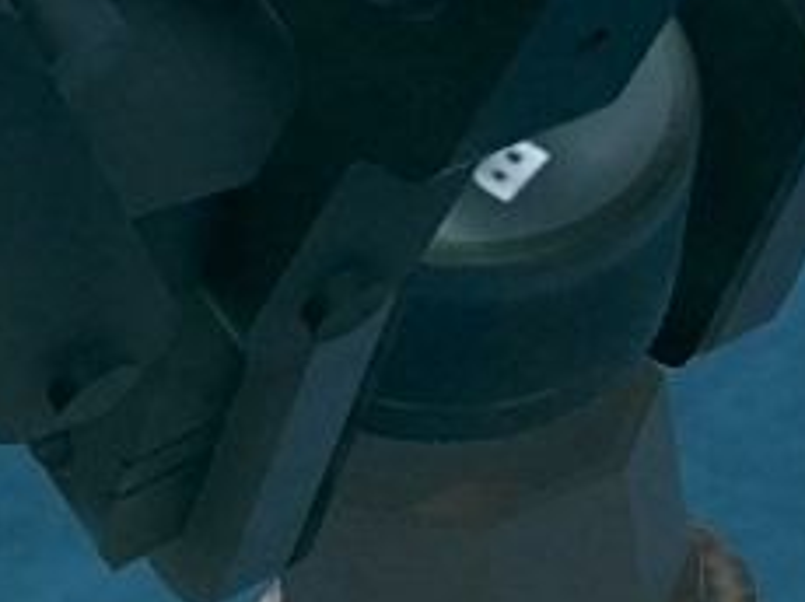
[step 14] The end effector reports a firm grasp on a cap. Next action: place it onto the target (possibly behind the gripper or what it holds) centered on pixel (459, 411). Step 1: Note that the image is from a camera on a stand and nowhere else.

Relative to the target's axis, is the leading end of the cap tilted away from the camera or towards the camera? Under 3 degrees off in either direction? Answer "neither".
away

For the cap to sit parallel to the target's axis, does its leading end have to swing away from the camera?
no

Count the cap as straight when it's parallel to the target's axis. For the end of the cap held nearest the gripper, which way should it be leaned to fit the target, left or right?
left

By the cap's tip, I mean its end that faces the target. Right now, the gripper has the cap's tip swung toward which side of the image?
Left

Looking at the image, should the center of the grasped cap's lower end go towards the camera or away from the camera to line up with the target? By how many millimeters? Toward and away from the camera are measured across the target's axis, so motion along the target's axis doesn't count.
0.2 mm away
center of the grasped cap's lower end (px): (421,243)
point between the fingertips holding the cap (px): (406,292)
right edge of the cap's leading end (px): (671,234)
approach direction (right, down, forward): [0.11, 0.81, 0.57]
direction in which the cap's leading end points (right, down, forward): [-0.15, 0.61, 0.78]
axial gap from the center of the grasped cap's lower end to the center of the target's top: 12.5 mm
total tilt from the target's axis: 22 degrees
